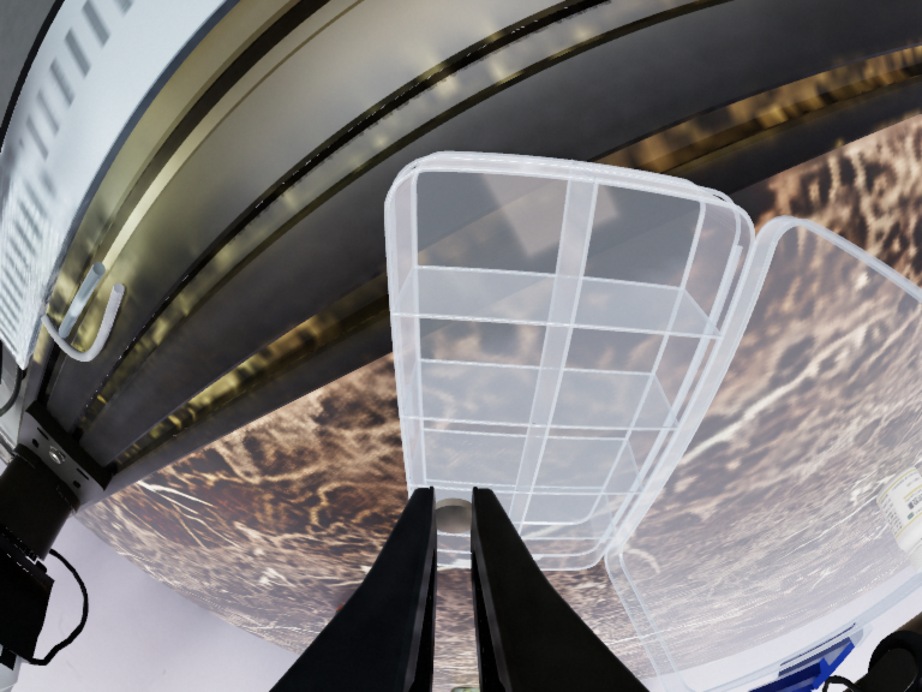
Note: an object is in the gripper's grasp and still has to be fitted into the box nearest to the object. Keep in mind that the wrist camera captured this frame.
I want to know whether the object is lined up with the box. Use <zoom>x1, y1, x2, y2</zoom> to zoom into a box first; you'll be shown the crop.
<zoom>320, 270, 640, 590</zoom>
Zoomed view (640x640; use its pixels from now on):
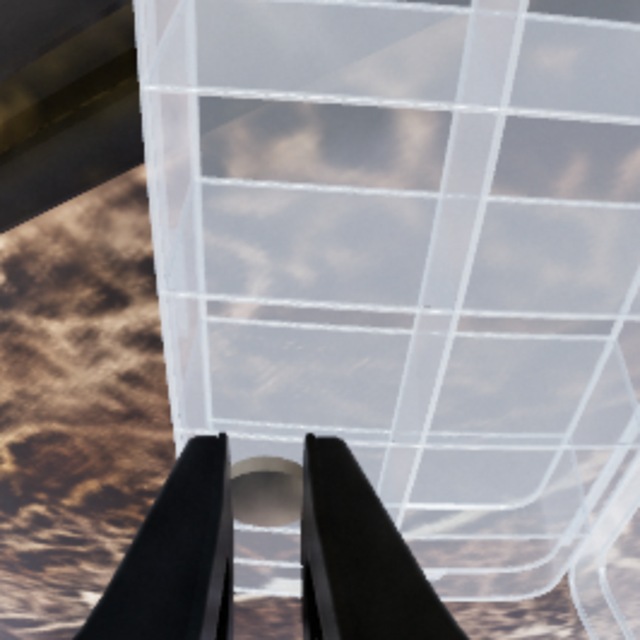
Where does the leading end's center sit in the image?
[267, 478]
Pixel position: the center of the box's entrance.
[303, 379]
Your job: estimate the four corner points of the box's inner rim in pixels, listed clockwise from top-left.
[166, 295], [452, 314], [419, 444], [179, 428]
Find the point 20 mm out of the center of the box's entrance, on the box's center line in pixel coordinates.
[293, 533]
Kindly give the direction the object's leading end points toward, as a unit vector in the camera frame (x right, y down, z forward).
[0.00, -0.46, 0.89]
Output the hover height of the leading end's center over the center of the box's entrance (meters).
0.0021 m
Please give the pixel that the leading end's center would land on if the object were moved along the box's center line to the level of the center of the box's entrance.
[268, 465]
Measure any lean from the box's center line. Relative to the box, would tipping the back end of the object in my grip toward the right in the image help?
No
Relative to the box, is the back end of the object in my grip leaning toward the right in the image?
Yes
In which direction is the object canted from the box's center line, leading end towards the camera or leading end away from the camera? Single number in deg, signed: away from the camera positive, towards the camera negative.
8
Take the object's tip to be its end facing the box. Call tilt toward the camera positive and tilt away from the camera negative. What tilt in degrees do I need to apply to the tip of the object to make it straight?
+8°
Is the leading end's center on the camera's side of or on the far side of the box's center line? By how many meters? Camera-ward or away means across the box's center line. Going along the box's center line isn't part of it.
far side, 0.0189 m
